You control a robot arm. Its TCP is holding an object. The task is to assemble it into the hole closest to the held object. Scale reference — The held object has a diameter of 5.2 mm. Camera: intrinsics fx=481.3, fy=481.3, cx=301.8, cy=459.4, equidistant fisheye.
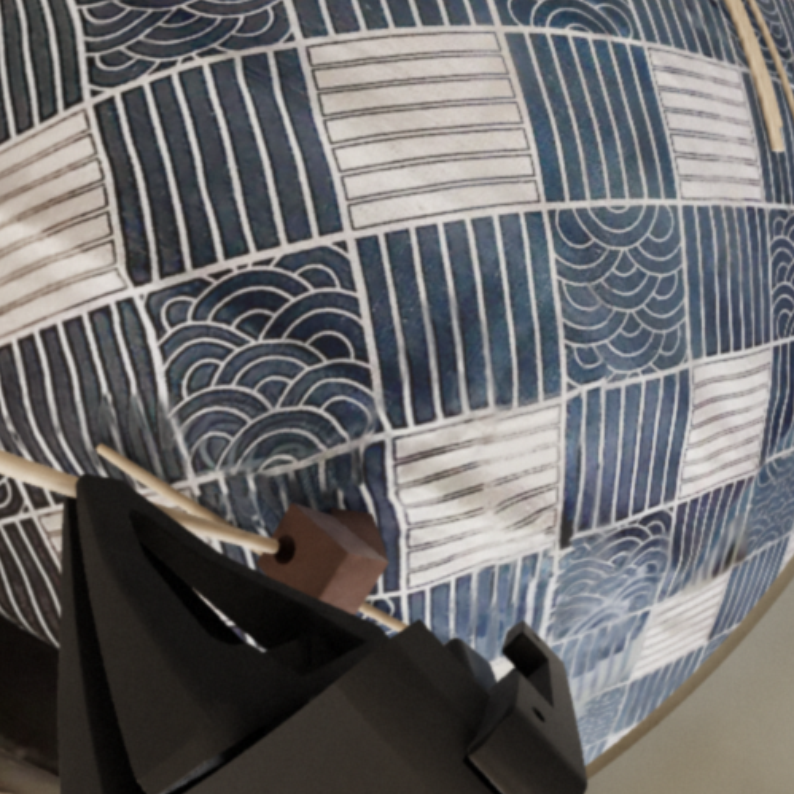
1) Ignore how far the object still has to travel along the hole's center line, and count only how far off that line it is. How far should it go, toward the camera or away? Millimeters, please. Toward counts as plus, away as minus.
+3 mm

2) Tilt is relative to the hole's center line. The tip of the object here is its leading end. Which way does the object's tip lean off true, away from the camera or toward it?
Away

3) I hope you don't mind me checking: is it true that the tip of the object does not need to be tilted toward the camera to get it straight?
No

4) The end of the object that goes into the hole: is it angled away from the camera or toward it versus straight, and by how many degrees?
Away from the camera, 7°
